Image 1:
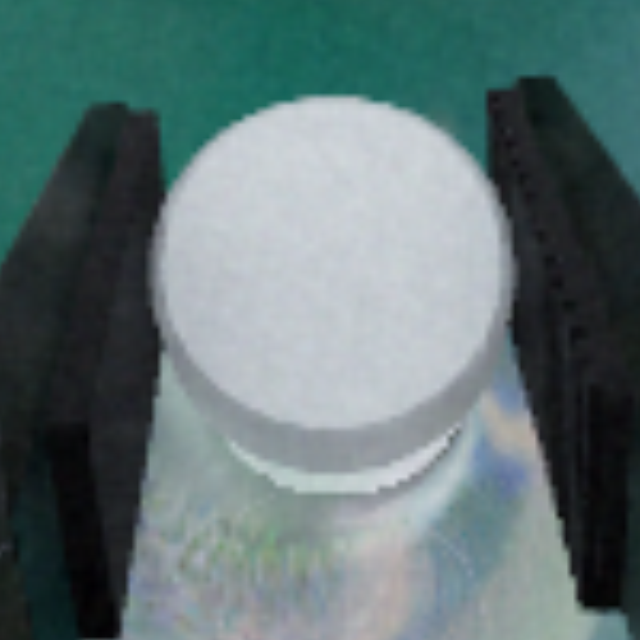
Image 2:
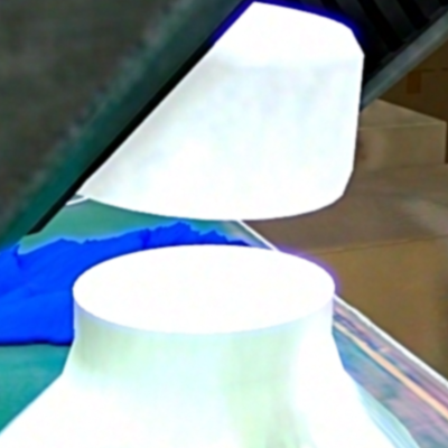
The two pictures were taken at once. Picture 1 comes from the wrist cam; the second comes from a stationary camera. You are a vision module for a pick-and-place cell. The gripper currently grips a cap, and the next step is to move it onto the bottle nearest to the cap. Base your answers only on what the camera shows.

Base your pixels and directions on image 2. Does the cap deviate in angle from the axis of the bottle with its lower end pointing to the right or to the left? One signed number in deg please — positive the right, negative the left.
-6
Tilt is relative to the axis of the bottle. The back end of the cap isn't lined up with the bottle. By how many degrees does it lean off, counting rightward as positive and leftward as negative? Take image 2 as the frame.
+6°
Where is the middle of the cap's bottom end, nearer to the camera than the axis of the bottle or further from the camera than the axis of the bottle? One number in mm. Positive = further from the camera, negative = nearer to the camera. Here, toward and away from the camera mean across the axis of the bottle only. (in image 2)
1.3
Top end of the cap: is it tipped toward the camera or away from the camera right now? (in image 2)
toward
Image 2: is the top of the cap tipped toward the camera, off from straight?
yes
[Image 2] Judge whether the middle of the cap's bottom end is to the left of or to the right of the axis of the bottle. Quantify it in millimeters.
1.1 mm left
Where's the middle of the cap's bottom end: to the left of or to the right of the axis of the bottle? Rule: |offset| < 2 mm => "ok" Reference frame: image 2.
ok
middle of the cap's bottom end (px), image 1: (334, 307)
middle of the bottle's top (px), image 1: (338, 366)
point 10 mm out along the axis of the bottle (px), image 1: (335, 335)
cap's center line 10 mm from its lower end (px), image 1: (332, 281)
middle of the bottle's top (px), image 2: (204, 284)
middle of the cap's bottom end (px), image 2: (192, 166)
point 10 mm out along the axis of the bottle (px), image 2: (203, 200)
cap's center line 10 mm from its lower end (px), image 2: (200, 80)
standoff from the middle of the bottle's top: 13.7 mm
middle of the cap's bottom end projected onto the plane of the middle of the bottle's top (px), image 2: (194, 280)
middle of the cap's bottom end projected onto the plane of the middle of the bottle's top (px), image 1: (338, 352)
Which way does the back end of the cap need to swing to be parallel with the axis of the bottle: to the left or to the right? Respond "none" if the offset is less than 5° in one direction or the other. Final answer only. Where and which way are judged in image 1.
none
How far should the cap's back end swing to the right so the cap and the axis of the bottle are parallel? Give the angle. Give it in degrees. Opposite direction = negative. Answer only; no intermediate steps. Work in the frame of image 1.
-1
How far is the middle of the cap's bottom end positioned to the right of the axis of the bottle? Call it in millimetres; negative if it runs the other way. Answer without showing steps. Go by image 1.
0.2
